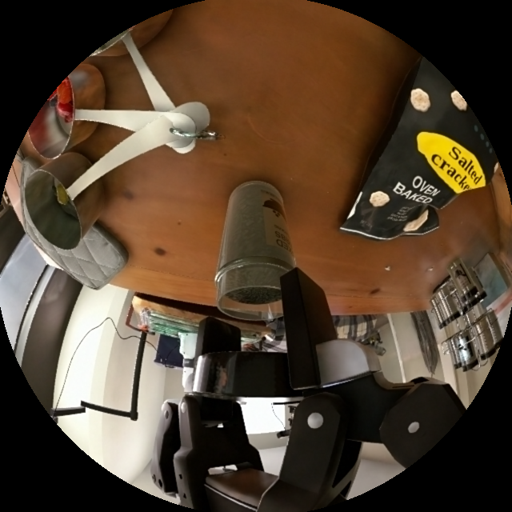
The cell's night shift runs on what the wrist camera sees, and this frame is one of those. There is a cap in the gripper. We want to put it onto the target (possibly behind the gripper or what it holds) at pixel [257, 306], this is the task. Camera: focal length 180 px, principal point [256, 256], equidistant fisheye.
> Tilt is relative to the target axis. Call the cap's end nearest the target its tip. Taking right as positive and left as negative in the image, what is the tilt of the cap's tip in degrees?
2°
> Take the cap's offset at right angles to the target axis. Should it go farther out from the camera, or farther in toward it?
Farther out from the camera, 11 mm.
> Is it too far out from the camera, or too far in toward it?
Too far in toward the camera, 11 mm.
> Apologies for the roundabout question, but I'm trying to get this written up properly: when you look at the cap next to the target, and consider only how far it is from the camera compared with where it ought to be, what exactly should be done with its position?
Move it farther from the camera
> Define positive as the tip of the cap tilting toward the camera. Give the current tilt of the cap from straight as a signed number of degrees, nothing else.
-8
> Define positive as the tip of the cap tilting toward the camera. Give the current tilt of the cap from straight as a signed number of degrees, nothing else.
-8
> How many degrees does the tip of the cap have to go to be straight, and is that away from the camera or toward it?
8°, toward the camera
